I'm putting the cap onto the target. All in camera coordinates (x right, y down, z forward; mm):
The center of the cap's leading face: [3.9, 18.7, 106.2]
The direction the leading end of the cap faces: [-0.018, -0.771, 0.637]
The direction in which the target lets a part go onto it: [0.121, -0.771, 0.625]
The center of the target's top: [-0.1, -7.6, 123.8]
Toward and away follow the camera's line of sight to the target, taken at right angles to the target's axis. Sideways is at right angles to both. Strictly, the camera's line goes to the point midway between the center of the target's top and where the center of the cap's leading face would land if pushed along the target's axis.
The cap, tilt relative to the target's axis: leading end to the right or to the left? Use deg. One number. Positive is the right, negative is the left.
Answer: -8
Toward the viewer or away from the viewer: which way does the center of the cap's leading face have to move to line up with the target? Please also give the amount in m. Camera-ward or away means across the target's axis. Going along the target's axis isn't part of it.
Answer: 0.0023 m toward
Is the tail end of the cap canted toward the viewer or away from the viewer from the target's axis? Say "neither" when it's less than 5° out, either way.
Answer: neither
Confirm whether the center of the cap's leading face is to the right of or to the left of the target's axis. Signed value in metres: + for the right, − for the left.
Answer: 0.0079
